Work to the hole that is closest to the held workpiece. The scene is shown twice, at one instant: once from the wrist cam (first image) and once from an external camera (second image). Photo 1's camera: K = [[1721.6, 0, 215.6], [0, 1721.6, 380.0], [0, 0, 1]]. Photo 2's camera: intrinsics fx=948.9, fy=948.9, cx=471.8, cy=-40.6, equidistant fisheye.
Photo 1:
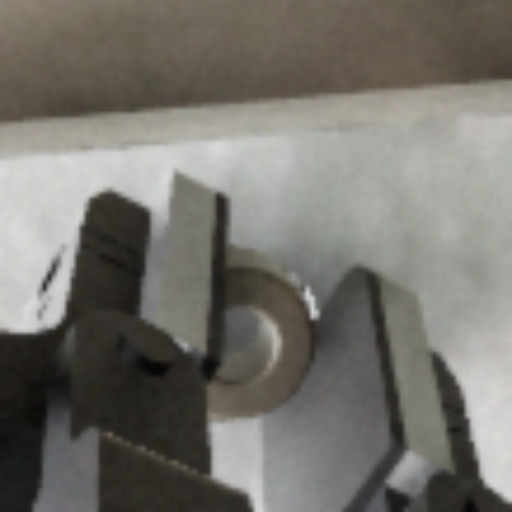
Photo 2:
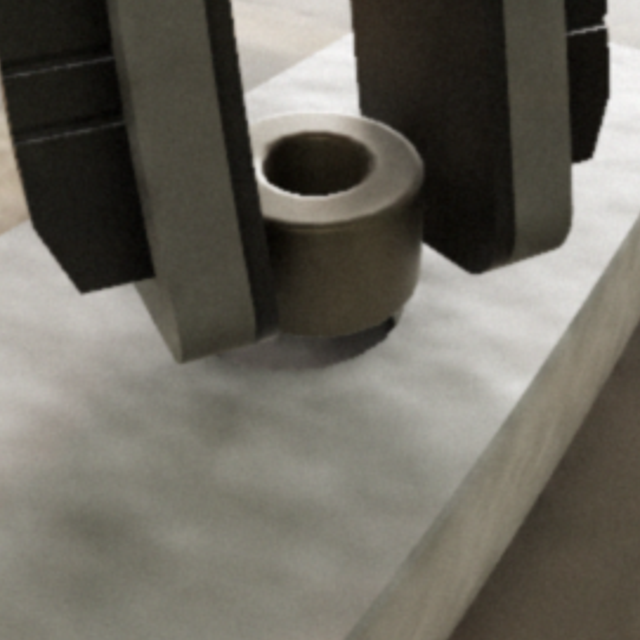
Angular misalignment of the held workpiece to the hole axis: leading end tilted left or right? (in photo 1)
left
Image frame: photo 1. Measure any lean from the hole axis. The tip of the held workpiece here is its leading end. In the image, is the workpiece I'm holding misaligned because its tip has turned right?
No
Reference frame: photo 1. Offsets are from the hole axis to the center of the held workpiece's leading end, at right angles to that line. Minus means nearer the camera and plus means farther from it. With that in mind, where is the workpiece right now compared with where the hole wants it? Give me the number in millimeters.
-2.9 mm
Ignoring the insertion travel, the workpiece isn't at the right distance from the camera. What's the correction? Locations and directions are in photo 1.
Move it farther from the camera.
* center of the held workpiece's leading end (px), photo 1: (225, 318)
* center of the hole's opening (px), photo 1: (228, 336)
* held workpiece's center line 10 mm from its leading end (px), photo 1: (236, 344)
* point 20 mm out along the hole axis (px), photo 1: (246, 390)
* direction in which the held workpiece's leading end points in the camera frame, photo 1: [-0.12, -0.30, 0.95]
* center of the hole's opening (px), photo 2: (285, 287)
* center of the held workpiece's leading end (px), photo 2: (316, 270)
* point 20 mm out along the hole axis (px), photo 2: (284, 77)
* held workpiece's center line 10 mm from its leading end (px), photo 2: (314, 170)
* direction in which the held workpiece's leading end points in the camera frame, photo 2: [-0.07, 0.93, 0.35]
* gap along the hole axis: 2.9 mm
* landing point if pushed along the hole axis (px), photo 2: (316, 297)
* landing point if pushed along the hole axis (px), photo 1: (222, 312)
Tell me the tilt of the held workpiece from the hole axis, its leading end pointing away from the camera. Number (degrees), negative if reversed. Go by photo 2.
1
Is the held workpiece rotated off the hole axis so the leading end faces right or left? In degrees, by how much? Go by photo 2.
right, 2°
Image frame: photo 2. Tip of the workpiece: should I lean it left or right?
Left.
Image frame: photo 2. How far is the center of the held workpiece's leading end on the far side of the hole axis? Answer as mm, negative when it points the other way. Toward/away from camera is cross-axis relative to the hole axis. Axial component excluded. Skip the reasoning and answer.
-1.3
